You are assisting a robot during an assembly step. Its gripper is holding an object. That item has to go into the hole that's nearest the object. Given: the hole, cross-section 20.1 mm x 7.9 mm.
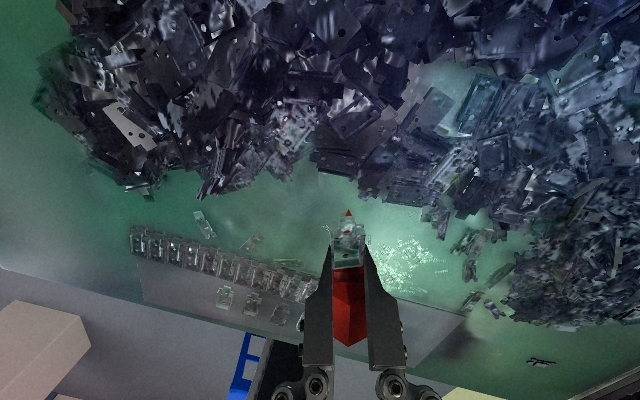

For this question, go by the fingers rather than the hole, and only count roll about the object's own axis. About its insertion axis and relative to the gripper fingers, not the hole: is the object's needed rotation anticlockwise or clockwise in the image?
clockwise
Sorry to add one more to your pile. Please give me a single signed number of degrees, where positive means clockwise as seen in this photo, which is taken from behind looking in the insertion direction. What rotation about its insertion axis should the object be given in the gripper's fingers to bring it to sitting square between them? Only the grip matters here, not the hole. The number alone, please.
7.3
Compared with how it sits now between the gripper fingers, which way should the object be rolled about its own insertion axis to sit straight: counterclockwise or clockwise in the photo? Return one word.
clockwise
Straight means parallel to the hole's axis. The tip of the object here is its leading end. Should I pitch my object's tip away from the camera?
No.
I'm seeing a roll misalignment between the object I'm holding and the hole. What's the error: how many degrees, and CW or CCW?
10.3° CCW
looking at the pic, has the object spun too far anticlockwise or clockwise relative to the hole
anticlockwise
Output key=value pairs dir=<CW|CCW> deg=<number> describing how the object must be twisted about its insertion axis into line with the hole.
dir=CW deg=10.3
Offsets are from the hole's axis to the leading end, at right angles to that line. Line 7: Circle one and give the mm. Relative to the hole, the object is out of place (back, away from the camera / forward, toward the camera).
Back, away from the camera, 3 mm
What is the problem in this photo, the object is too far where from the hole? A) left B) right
A
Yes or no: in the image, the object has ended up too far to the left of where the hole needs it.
Yes
